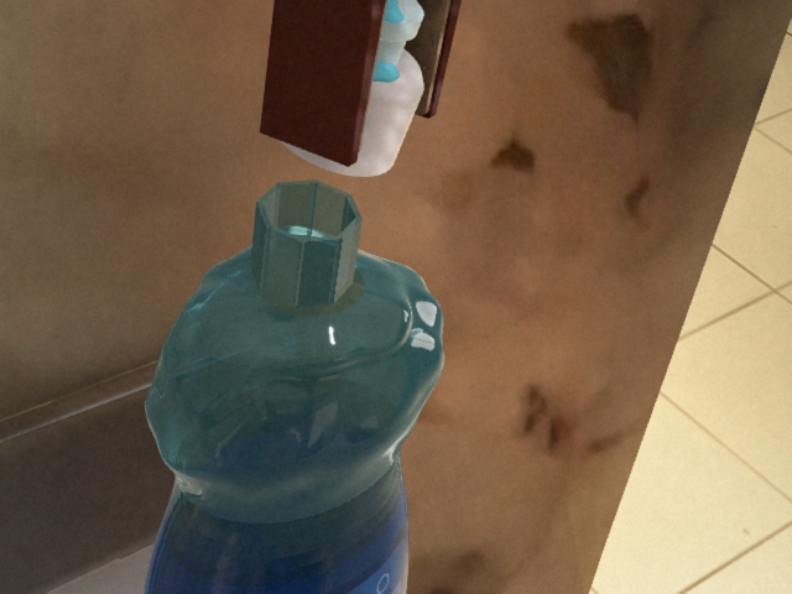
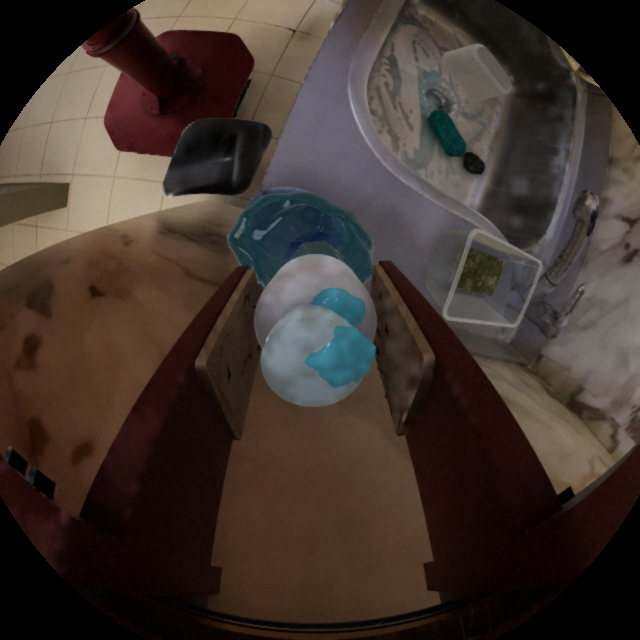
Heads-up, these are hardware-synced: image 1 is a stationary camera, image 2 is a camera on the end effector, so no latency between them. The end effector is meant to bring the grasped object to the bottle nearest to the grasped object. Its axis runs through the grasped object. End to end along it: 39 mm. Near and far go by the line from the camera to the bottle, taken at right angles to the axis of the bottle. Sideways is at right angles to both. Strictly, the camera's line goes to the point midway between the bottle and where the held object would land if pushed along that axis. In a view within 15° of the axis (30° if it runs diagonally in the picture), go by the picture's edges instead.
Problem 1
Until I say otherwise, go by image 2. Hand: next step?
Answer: Tilt the grasped object's rear end 6 deg right and 12 deg away from the camera, pivoting on its leading end. Move the grasped object 0.0061 m right and 0.0030 m away from the camera. Then push it straight on.
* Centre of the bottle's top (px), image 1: (309, 210)
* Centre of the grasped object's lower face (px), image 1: (333, 137)
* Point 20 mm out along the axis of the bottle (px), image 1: (317, 141)
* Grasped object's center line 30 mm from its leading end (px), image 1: (376, 28)
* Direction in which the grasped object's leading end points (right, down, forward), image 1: [-0.35, 0.77, 0.54]
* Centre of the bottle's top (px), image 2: (324, 282)
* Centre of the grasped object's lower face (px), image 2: (315, 302)
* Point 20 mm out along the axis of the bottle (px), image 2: (337, 304)
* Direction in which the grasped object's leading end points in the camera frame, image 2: [-0.02, -0.36, 0.93]
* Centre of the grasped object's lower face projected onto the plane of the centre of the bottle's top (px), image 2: (307, 282)
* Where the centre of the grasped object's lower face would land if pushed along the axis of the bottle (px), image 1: (325, 197)

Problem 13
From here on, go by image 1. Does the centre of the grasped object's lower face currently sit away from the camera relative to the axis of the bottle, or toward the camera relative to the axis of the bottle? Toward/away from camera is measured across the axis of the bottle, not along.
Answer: Away

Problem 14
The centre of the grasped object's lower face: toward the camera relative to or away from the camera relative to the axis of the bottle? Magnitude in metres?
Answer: Away, 0.0058 m
